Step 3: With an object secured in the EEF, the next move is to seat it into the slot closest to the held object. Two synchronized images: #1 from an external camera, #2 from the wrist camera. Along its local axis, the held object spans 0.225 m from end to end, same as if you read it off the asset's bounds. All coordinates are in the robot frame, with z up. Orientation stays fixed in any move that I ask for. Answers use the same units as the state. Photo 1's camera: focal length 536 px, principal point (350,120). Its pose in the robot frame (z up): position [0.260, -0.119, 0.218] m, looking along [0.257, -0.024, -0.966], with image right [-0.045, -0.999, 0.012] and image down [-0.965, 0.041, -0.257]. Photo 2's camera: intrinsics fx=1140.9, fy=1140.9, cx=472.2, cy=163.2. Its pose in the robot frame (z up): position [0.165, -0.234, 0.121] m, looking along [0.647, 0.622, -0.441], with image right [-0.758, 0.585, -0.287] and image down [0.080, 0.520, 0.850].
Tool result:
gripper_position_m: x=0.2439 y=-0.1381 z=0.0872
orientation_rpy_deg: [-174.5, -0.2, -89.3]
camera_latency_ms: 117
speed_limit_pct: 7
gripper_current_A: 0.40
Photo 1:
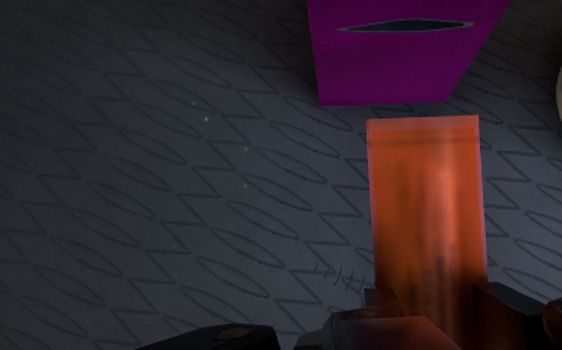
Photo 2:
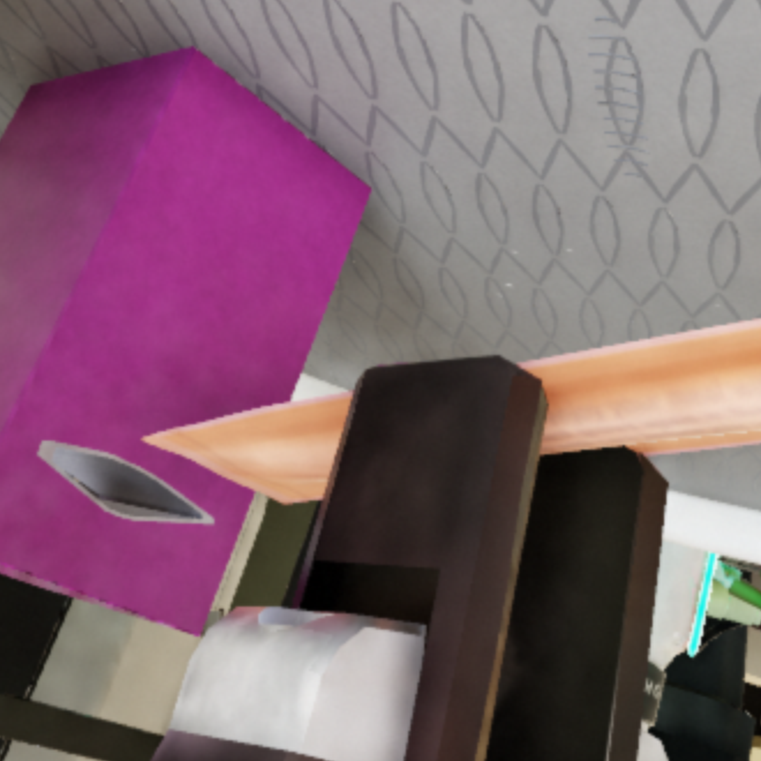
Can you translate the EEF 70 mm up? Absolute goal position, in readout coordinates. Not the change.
x=0.2439 y=-0.1381 z=0.1572

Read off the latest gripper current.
0.40 A

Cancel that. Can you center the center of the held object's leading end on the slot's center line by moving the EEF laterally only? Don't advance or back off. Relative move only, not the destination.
x=0.0000 y=0.0029 z=0.0041
